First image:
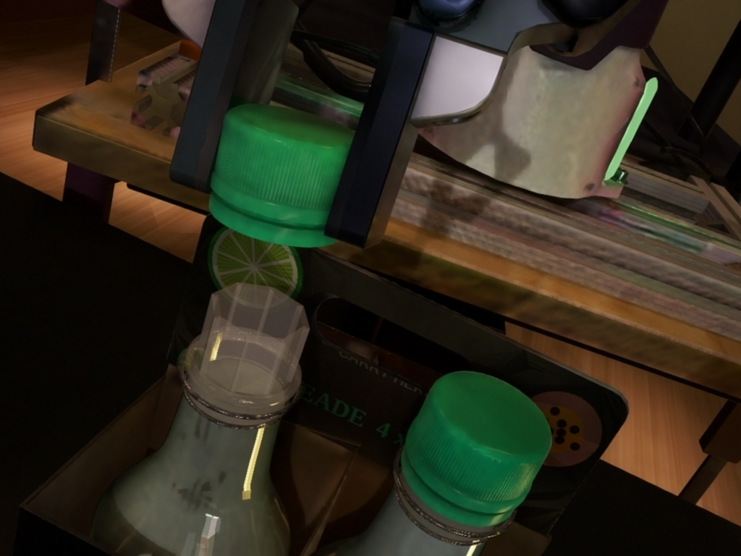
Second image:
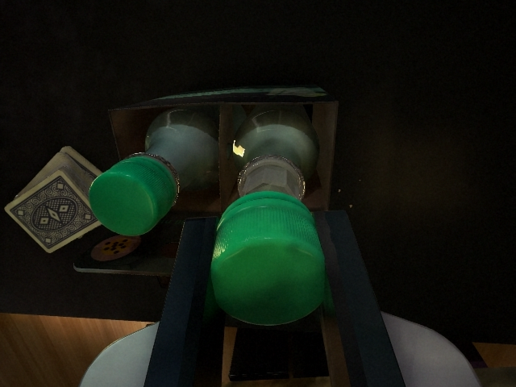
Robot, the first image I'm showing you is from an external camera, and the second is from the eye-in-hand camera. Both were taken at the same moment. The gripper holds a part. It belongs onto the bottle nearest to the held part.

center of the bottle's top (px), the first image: (260, 311)
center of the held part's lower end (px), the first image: (276, 219)
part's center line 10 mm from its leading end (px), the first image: (288, 167)
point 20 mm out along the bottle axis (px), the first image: (286, 227)
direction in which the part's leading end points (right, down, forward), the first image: [-0.25, 0.89, 0.38]
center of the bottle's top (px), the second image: (268, 207)
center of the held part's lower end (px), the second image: (266, 233)
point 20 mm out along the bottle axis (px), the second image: (264, 240)
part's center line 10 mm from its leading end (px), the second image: (268, 260)
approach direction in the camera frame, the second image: [0.09, -0.41, 0.91]
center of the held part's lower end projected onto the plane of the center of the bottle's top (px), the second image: (270, 196)
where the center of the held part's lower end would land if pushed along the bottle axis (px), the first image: (247, 318)

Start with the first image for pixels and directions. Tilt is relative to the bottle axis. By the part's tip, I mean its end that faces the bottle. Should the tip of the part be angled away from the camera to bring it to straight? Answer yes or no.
yes

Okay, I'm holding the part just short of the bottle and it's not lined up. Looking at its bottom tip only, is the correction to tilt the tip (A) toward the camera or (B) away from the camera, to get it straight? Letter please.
B

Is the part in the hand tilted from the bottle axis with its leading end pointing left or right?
right

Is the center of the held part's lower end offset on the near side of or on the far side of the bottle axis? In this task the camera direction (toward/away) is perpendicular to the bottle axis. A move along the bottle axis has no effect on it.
near side

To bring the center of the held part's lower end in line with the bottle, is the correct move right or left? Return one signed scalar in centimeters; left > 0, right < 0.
-0.2

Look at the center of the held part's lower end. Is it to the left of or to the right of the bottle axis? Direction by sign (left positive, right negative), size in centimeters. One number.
+0.2

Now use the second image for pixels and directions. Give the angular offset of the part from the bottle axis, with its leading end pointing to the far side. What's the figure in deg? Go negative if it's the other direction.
-4.2

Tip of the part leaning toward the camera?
Yes
